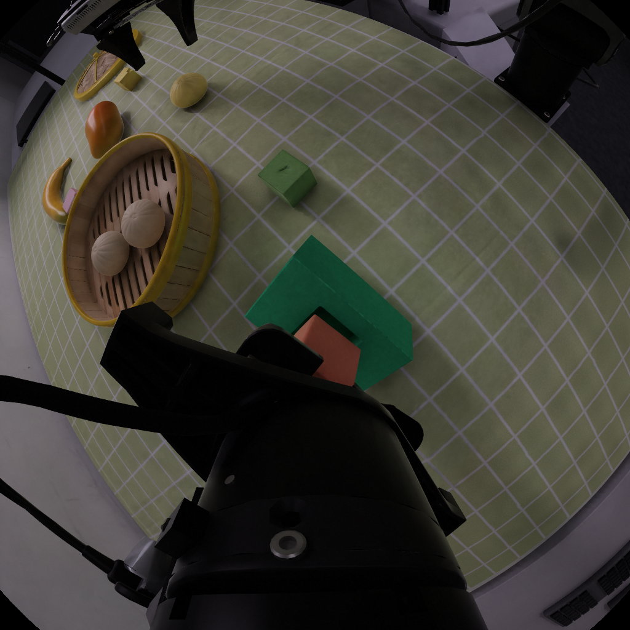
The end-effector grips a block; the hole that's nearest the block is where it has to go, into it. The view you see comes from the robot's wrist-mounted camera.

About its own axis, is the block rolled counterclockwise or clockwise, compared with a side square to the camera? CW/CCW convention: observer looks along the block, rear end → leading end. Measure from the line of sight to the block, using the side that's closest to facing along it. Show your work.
Across its leading end, its midline runs from (297, 331) to (342, 365)
Square to the camera, that would run from (293, 338) to (347, 358)
So it's rolled about 22° clockwise
Final answer: clockwise

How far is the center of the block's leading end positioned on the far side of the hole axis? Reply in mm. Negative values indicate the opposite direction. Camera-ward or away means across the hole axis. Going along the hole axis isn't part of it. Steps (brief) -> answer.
Leading end at (320, 348), hole at (323, 339)
Gap along the axis ≈ 17.6 mm
Pushed straight in, it lands at (326, 331)
Its miss has a component of 8.2 px closer to the camera
Scale that way ≈ 1.2 px/mm
Offset = 8.2 / 1.2 = 6.8 mm
Final answer: -6.8

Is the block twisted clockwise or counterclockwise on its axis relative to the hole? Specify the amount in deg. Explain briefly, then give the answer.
Across its leading end, its midline runs from (297, 331) to (342, 365)
Matched to the hole, that would run from (297, 331) to (341, 365)
So it's rolled about 2° counterclockwise
Final answer: counterclockwise, 2°

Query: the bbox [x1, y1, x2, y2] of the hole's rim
[286, 305, 363, 368]

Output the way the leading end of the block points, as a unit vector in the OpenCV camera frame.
[0.25, -0.53, 0.81]

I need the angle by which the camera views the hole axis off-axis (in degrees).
40°

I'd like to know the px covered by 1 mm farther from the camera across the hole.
1.2

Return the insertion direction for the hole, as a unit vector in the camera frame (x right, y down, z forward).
[0.24, -0.53, 0.81]
